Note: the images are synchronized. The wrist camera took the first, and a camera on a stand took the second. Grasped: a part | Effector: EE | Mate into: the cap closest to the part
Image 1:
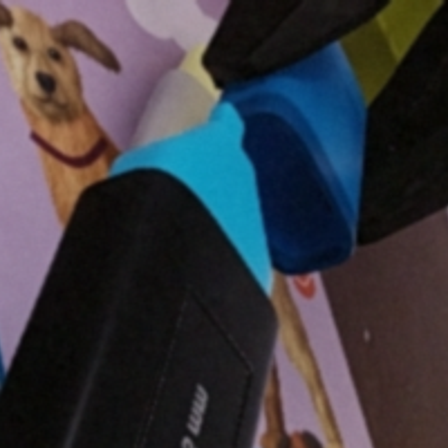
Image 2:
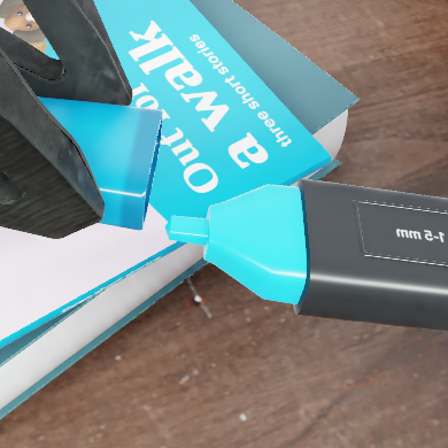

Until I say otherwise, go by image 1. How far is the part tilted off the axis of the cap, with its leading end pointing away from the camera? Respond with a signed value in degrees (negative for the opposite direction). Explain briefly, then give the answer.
Leading end at [230, 113]
30 mm back along its center line: [172, 302]
If it were straight, that would be at [175, 283]
The difference has a component of 20.6 px away from the camera
At about 7.11 px/mm, that's 20.6 / 7.11 = 2.9 mm
Its rear end leans asin(2.9 / 30) = 6° that way, so its leading end points towards the camera
Answer: -6

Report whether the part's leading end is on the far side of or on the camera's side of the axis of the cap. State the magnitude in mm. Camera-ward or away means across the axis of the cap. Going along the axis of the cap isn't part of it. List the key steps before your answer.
Image 1: leading end at [230, 113], cap at [279, 200]
Image 2: leading end at [164, 226], cap at [153, 168]
Let g be the gap along the axis, d the offset away from image 1's camera, and s the offset to the right in image 1
s ≈ -8.9 mm
In image 1 it looks -8.8 mm out along the axis: 0.61 g + 0.79 d + 0.05 s = -8.8
In image 2 it looks 3.8 mm out along the axis: 1.0 g + 0.06 d - 0.01 s = 3.8
Solving: g = 4.6 mm, d = -14.1 mm
Answer: 14.1 mm to the camera's side

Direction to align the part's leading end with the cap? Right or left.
right
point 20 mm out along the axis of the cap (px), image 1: [255, 302]
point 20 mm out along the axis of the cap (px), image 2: [250, 182]
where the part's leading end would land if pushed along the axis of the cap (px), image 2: [140, 223]
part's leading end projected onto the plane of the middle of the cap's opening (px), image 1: [236, 93]

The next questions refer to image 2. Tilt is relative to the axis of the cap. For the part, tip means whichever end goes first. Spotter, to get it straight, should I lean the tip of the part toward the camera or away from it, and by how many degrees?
Away from the camera, 5°

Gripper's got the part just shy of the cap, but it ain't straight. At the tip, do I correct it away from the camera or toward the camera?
Away

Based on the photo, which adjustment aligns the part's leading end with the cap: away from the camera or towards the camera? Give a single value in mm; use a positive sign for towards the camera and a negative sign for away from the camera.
-12.7

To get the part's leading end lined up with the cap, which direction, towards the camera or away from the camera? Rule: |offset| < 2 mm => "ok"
away
